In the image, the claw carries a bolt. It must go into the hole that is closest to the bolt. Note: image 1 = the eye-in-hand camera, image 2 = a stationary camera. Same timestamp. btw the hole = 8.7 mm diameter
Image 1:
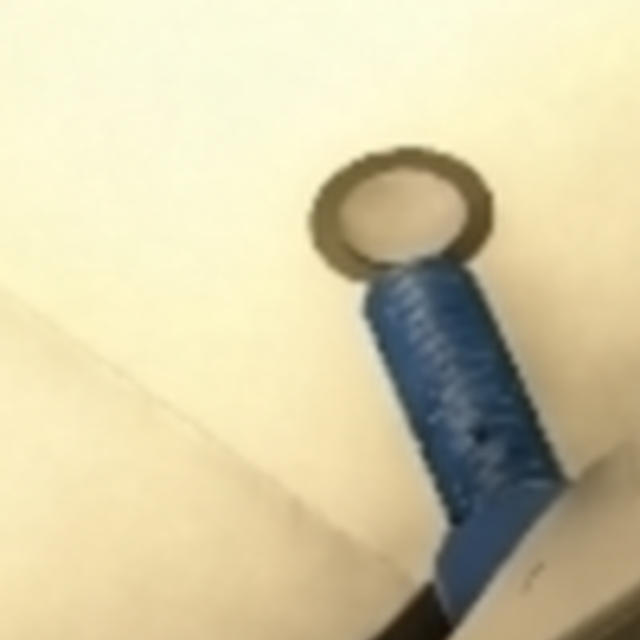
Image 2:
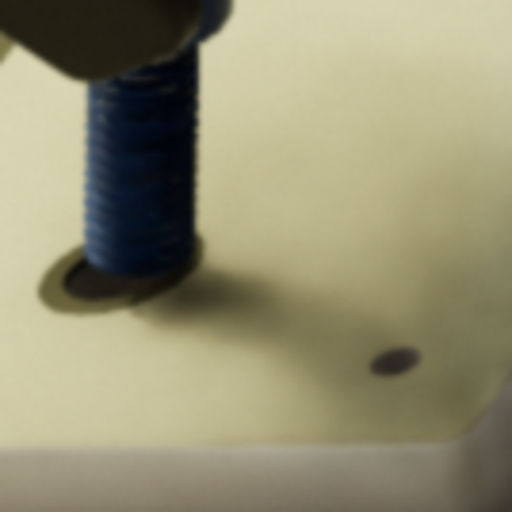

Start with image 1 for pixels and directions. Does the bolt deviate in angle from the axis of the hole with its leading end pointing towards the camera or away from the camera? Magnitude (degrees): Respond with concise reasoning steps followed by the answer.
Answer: If it were straight, the bolt would be seen about 43° from end-on
It's seen about 57° from end-on
Its rear end leans 57 - 43 = 14° away from the camera, so its leading end points towards the camera
Final answer: 14° towards

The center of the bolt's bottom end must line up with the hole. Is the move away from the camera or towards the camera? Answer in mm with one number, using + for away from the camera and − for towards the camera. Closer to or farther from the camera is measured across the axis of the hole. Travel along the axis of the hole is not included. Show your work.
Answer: Image 1: leading end at (417, 291), hole at (402, 220)
Image 2: leading end at (139, 249), hole at (120, 268)
Let g be the gap along the axis, d the offset away from image 1's camera, and s the offset to the right in image 1
s ≈ 0.4 mm
In image 1 it looks 4.9 mm out along the axis: 0.66 g + 0.75 d = 4.9
In image 2 it looks 0.8 mm out along the axis: 0.9 g - 0.42 d + 0.15 s = 0.8
Solving: g = 2.7 mm, d = 4.1 mm
Final answer: -4.1

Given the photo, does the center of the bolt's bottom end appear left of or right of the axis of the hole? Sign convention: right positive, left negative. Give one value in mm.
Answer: 0.4
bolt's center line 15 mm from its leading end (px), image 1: (494, 470)
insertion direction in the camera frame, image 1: [-0.09, -0.62, 0.77]
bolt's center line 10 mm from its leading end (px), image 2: (141, 132)
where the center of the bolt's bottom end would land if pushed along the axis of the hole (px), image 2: (150, 282)
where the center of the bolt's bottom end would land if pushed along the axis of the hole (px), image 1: (413, 264)

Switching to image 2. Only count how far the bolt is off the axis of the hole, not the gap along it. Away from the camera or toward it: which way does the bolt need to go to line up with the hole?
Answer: away

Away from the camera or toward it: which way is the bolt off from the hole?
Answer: toward
